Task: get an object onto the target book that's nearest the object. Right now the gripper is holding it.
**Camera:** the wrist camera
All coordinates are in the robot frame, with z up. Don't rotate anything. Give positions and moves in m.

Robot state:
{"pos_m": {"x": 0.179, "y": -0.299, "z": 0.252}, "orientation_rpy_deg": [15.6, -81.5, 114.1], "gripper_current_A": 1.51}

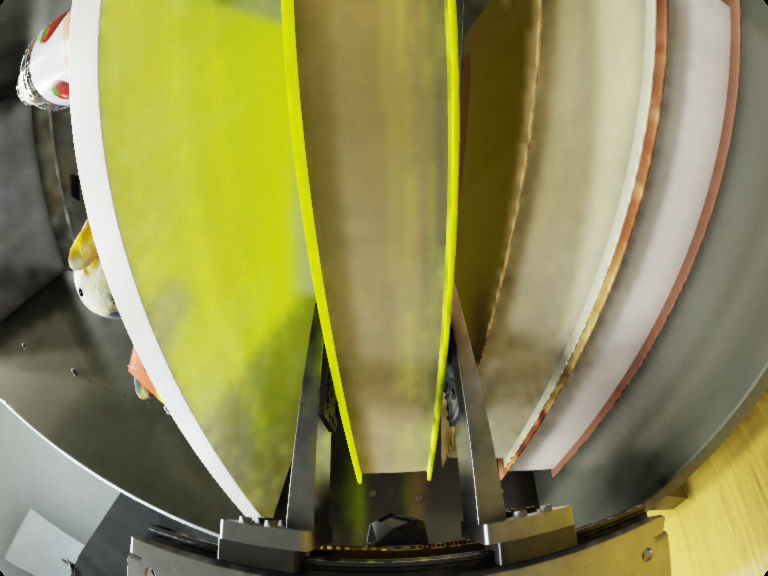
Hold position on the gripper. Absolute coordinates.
{"x": 0.179, "y": -0.299, "z": 0.252}
